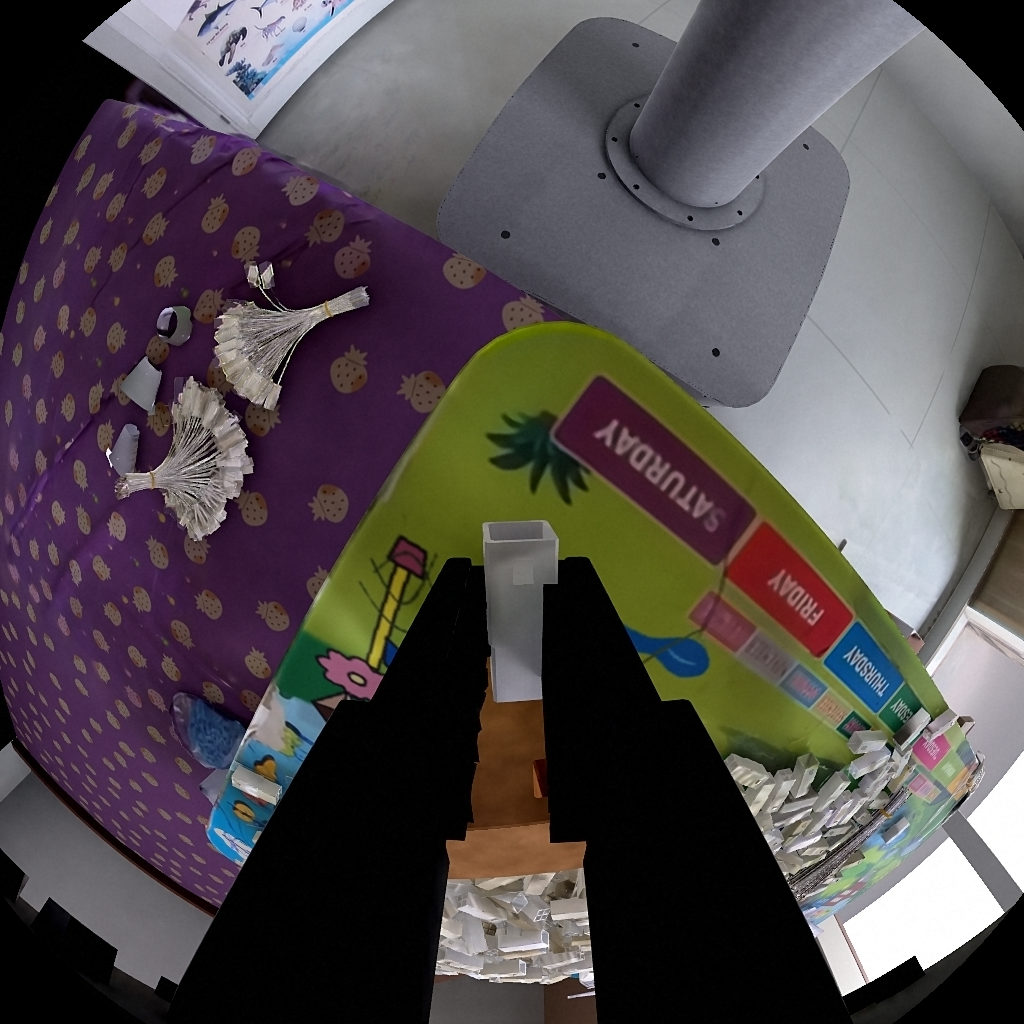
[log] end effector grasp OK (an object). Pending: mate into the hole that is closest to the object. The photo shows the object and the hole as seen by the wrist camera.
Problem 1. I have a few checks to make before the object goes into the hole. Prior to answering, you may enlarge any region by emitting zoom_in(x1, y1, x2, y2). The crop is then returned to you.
zoom_in(240, 470, 710, 940)
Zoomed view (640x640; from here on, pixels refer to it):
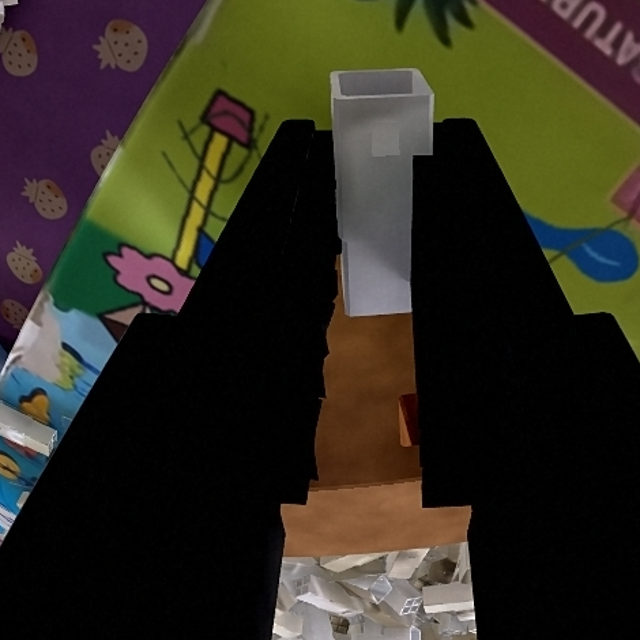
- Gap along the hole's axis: 24.2 mm
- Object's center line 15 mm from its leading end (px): [379, 180]
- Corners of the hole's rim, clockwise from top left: [398, 395], [467, 384], [476, 435], [400, 447]
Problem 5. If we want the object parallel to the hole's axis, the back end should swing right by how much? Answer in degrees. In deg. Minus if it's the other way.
-10.7
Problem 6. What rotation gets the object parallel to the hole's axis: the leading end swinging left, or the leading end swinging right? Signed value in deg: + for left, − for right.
-10.7
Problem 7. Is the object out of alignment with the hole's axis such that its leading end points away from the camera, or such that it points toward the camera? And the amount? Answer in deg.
Away, 1.5°
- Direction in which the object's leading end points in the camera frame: [0.01, 0.97, 0.25]
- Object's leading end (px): [380, 291]
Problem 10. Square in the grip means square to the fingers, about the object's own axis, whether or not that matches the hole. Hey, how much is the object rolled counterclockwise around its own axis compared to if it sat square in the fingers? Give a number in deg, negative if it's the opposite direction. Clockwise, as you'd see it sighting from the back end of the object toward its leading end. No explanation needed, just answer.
+6.7
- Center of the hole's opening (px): [435, 415]
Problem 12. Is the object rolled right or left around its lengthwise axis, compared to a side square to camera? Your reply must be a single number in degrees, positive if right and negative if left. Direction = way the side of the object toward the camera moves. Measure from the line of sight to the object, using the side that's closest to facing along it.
+6.2
